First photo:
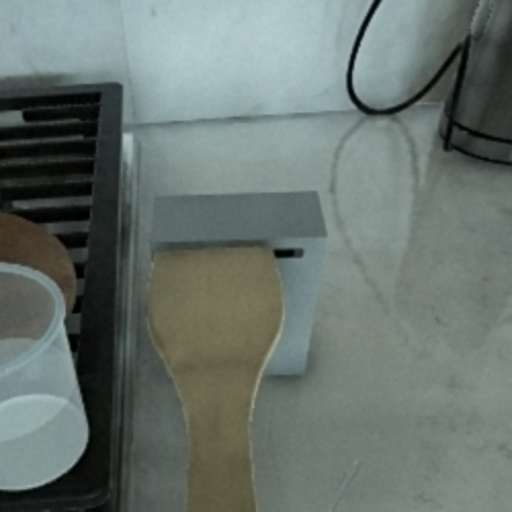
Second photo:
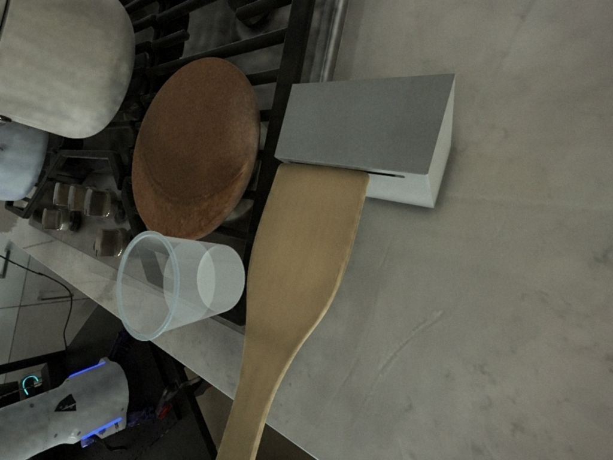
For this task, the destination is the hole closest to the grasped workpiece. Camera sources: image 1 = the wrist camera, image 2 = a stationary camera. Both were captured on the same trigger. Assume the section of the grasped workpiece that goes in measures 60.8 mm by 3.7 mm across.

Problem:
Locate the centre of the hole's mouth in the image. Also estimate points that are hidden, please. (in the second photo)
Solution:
(340,168)

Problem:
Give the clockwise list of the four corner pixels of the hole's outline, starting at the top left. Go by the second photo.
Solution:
(293,162), (394,174), (396,176), (297,164)

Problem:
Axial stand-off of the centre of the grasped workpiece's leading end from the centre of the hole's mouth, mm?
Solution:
0.6 mm

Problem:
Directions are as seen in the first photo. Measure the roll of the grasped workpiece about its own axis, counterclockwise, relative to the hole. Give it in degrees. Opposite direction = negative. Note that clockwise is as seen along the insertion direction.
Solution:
1

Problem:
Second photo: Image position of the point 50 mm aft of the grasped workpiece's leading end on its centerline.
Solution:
(297,249)

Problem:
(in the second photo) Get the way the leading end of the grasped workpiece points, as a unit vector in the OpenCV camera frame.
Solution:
[0.28, -0.96, 0.04]

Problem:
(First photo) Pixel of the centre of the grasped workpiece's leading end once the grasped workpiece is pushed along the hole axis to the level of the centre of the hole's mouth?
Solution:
(212,250)

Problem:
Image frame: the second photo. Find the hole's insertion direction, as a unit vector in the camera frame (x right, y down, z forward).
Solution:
[0.25, -0.97, -0.03]

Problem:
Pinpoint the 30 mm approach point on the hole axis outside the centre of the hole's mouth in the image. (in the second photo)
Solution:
(326,220)

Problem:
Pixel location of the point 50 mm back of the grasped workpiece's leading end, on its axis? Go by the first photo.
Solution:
(214,303)

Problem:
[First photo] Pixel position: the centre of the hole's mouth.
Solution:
(234,255)

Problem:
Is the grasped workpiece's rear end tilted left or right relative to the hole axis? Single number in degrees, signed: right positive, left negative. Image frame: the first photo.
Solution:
1

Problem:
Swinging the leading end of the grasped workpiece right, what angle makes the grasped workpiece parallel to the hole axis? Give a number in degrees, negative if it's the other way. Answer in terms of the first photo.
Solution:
1

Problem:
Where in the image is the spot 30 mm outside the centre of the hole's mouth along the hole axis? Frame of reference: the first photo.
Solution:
(235,290)

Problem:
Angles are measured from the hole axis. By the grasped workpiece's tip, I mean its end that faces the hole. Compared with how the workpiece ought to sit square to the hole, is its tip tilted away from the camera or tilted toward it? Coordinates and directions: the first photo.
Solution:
Away from the camera

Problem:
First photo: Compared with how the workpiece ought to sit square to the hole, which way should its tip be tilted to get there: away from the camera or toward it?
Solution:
Toward it

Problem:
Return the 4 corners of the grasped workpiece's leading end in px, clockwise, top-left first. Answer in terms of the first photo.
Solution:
(158,250), (267,244), (267,251), (159,256)

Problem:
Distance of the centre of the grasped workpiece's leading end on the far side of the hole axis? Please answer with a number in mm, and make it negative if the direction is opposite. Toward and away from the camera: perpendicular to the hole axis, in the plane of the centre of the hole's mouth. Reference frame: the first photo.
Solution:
-3.1

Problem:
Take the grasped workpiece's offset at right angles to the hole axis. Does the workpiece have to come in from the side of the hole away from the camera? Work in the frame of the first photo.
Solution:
No

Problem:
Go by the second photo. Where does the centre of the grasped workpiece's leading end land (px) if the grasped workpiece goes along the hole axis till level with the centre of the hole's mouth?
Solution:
(321,165)

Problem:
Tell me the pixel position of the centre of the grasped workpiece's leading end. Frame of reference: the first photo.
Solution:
(212,250)

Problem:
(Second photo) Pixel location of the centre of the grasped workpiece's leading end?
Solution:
(321,166)

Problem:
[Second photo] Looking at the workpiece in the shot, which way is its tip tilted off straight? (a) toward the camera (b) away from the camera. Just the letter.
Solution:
b

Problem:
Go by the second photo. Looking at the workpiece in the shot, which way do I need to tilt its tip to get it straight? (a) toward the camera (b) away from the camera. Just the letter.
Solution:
a
